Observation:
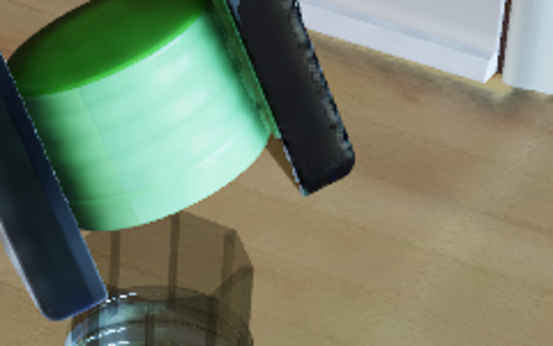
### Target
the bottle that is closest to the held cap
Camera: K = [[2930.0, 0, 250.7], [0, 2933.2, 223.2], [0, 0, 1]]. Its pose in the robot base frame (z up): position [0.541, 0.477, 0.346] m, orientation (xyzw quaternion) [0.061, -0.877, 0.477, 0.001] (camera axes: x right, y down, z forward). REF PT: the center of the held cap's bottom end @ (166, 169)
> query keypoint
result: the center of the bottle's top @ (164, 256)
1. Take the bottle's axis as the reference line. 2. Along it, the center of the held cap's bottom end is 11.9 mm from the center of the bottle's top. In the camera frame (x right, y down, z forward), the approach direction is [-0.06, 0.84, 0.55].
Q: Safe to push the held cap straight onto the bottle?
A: No. Tilt the held cap's back end 26° right and 8° towards the camera, pivoting on its bottom. Then push it straight on.
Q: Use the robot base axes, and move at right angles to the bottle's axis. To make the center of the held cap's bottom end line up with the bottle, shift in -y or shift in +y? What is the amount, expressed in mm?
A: -y, 0.2 mm
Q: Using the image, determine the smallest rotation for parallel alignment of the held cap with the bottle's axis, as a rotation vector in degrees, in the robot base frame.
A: [-5, -27, 0]
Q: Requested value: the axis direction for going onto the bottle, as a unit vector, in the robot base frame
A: [0.00, 0.00, -1.00]
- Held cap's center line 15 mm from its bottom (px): (112, 54)
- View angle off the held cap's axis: 68°
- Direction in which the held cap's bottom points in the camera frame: [0.38, 0.84, 0.40]
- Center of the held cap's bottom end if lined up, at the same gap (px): (168, 168)
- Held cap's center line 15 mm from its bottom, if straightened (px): (172, 52)
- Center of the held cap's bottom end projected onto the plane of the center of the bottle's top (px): (161, 257)
